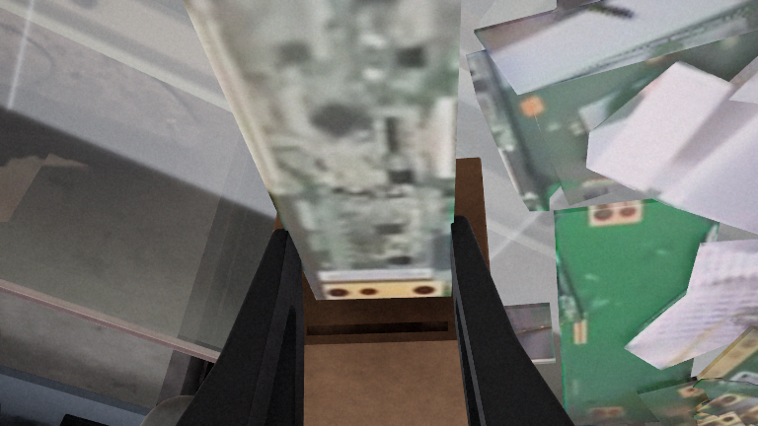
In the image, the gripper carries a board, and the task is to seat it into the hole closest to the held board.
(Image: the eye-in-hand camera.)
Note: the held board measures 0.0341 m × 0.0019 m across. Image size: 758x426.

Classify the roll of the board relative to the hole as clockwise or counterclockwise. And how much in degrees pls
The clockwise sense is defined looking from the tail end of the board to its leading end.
1° counterclockwise
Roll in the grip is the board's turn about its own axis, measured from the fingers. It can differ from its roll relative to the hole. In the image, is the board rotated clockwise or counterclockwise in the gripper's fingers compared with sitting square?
clockwise
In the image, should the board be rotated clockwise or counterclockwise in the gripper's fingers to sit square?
counterclockwise
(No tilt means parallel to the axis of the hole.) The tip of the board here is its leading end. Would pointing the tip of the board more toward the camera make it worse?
No
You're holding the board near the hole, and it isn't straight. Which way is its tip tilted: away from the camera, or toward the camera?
away
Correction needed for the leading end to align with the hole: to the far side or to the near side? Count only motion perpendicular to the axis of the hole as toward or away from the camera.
near side
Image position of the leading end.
(383, 294)
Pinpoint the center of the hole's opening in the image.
(376, 328)
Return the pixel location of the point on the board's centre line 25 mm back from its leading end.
(374, 253)
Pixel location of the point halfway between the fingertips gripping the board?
(371, 233)
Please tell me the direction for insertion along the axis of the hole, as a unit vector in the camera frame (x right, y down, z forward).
[0.13, 0.70, 0.70]
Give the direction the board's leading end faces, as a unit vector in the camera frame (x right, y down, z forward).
[0.08, 0.47, 0.88]
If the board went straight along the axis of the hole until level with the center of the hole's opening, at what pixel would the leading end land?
(384, 300)
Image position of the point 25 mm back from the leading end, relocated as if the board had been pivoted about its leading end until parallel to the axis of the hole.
(369, 226)
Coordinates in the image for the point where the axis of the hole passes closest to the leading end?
(375, 322)
